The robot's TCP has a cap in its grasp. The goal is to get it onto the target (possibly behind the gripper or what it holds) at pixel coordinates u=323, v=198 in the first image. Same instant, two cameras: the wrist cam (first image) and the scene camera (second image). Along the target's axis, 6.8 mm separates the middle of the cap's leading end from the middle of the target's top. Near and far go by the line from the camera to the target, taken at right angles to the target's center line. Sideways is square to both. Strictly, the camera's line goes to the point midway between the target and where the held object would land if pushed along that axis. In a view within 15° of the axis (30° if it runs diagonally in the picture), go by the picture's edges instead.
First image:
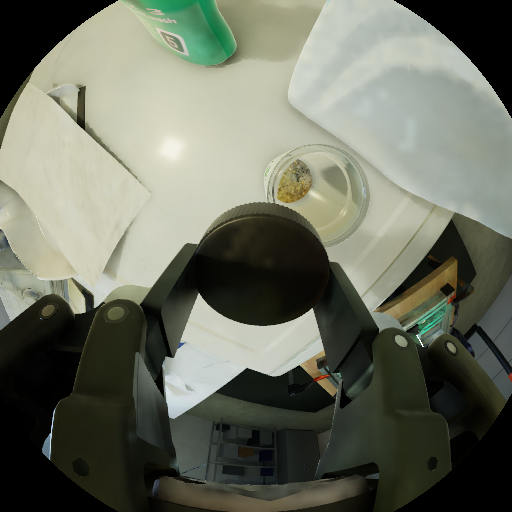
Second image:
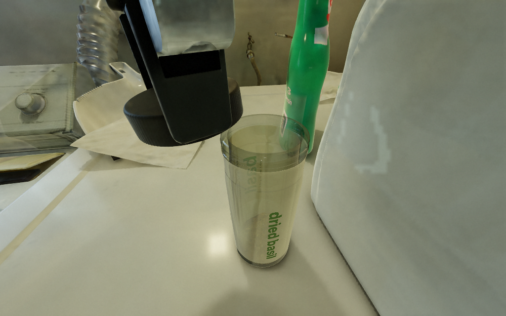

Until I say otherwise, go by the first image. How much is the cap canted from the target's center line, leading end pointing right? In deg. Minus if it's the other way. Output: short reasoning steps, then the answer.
Leading end at (261, 262)
10 mm back along its center line: (260, 277)
If it were straight, that would be at (261, 275)
The difference has a component of 1.9 px left
At about 2.65 px/mm, that's 1.9 / 2.65 = 0.7 mm
Its back end leans asin(0.7 / 10) = 4° that way, so its leading end points right
Answer: 4
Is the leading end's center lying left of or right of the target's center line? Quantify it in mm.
left, 34.2 mm
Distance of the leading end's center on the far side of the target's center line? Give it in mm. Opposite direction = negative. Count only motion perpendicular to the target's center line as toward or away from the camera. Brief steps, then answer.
The first image: leading end at (261, 262), target at (323, 198)
The second image: leading end at (192, 117), target at (264, 130)
Let g be the gap along the axis, d the offset away from the first image's camera, and s the offset to the right in the first image
s ≈ -34.2 mm
In the first image it looks -8.4 mm out along the axis: 0.34 g + 0.75 d + 0.56 s = -8.4
In the second image it looks 6.0 mm out along the axis: 0.88 g - 0.44 d - 0.15 s = 6.0
Solving: g = 6.6 mm, d = 11.3 mm
Answer: 11.3
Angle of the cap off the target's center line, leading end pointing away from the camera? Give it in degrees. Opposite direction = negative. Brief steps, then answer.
If it were straight, the cap would be seen about 28° from end-on
It's seen about 33° from end-on
Its back end leans 33 - 28 = 5° away from the camera, so its leading end points towards the camera
Answer: -5
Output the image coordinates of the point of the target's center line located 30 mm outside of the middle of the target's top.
(355, 218)
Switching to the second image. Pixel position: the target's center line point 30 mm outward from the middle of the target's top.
(266, 65)
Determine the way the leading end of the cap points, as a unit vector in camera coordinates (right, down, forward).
[0.11, 0.77, 0.62]
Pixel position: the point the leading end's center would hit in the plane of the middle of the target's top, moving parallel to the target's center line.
(195, 129)
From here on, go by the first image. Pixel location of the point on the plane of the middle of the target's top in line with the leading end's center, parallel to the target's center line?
(261, 255)
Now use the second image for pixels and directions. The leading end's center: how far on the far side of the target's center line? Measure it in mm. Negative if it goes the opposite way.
7.8
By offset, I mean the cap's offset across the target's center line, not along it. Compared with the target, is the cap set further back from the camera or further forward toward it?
Further back
